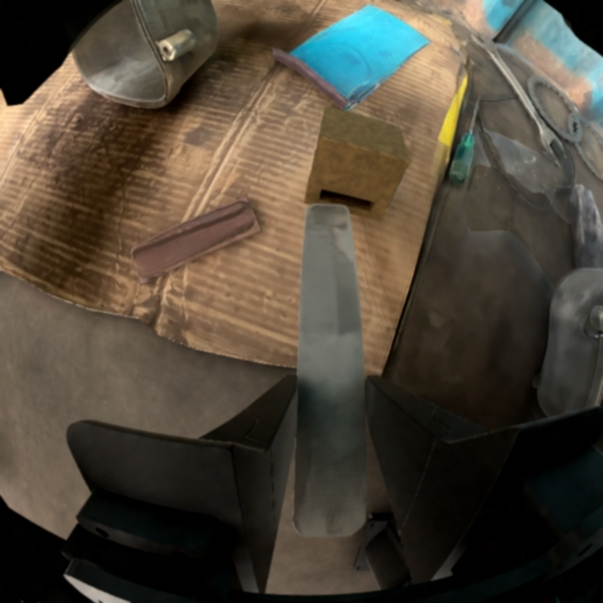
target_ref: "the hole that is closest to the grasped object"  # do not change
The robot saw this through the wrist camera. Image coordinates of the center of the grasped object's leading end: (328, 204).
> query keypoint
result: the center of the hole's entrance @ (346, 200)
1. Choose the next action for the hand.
Tilt the grasped object's rear end 6 deg to the left and 4 deg toward the viewer, pivoting on its leading end. Roll it 8 deg clockwise, as seen from its rear end. Move the grasped object 10 mm to the right. Then guide it straight in.
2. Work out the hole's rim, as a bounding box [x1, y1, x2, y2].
[318, 188, 375, 211]
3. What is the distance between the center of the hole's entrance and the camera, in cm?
16.4 cm
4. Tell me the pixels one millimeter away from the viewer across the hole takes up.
1.4
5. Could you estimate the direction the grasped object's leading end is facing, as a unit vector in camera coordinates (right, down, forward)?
[0.03, -0.88, 0.47]
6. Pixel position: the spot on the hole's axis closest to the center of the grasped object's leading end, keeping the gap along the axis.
(346, 204)
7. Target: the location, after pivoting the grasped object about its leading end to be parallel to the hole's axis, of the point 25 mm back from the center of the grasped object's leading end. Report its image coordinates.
(324, 237)
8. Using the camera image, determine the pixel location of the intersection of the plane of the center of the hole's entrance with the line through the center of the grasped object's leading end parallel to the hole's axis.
(328, 200)
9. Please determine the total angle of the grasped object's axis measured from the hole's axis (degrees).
7 deg
